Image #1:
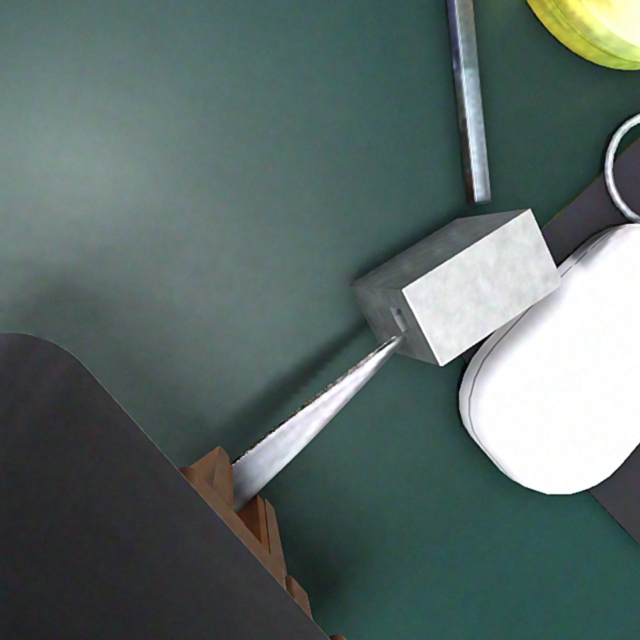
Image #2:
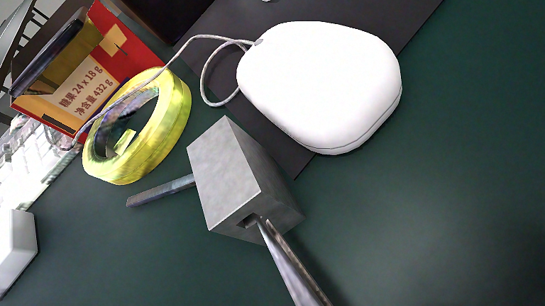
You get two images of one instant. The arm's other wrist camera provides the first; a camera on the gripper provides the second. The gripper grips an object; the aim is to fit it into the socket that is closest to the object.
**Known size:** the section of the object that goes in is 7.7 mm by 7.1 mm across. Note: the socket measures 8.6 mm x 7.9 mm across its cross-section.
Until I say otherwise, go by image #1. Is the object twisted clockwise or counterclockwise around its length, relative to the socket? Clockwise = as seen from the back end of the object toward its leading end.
Counterclockwise
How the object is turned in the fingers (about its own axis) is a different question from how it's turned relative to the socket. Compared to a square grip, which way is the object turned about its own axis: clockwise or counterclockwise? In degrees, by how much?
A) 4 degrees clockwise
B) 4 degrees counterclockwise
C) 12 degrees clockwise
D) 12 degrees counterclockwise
D
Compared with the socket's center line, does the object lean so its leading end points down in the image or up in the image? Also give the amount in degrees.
8 degrees up
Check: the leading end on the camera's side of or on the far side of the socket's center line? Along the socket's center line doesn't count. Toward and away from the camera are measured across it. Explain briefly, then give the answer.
Image #1: leading end at [400, 337], socket at [400, 320]
Image #2: leading end at [262, 219], socket at [249, 221]
Let g be the gap along the axis, d the offset away from image #1's camera, and s the offset downward in image #1
s ≈ 3.9 mm
In image #1 it looks 2.6 mm out along the axis: 0.94 g + 0.33 d = 2.6
In image #2 it looks 4.7 mm across the axis (right is positive): 0.69 d + 0.72 s = 4.7
Solving: g = 1.8 mm, d = 2.7 mm
So: Far side
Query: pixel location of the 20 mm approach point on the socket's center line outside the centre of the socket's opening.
[343, 357]
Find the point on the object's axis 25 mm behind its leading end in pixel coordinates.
[337, 394]
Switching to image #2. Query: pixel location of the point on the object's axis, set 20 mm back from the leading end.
[289, 264]
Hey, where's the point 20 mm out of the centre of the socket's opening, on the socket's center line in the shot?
[269, 271]
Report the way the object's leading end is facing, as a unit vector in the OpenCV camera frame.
[-0.47, -0.56, 0.68]
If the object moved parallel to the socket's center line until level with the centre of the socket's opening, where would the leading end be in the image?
[260, 215]
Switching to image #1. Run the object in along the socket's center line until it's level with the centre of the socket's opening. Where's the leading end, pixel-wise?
[405, 334]
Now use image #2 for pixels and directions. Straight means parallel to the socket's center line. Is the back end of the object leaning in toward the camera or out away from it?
toward
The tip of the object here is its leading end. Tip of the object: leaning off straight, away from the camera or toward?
Away
